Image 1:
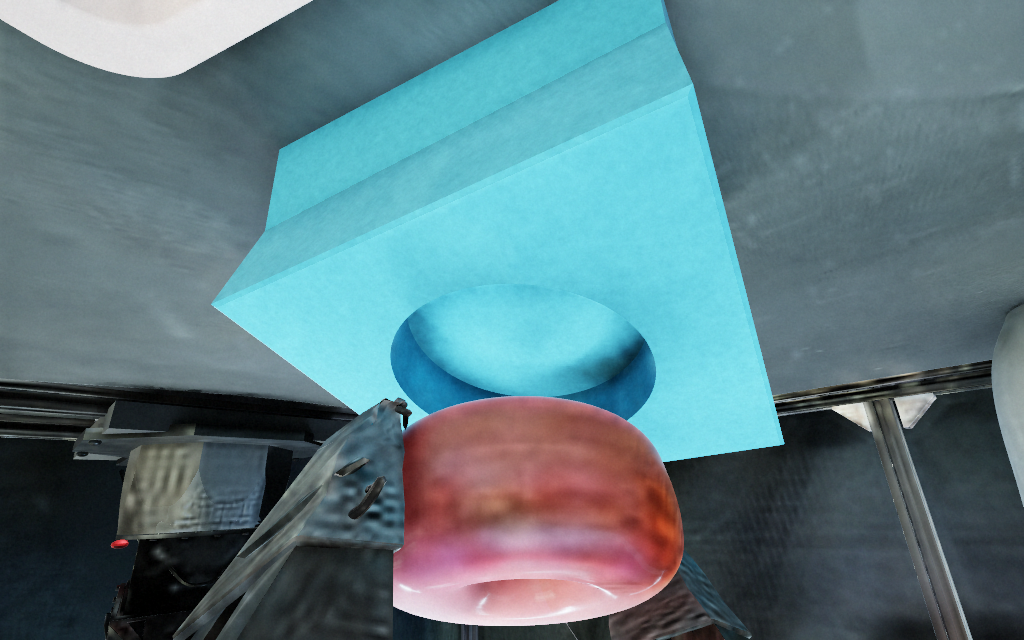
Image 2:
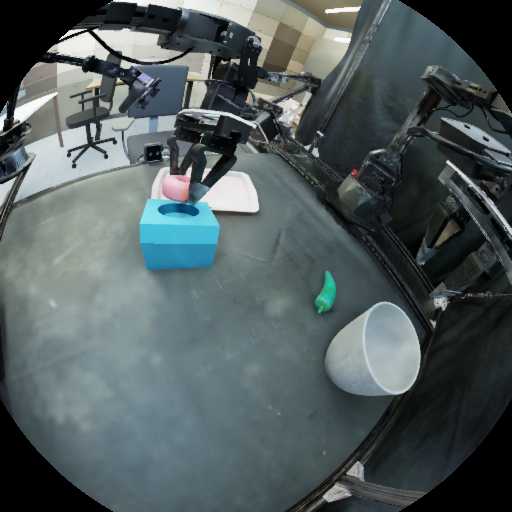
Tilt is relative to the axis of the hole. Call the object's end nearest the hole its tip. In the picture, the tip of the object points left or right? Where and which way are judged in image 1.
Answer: left
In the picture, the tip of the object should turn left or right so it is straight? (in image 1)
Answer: right
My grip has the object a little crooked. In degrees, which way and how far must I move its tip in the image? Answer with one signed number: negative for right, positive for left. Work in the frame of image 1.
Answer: -6°
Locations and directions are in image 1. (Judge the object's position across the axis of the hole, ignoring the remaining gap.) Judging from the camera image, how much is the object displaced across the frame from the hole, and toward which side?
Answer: 0.8 mm toward the right
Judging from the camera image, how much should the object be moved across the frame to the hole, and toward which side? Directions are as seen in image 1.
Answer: 0.8 mm toward the left
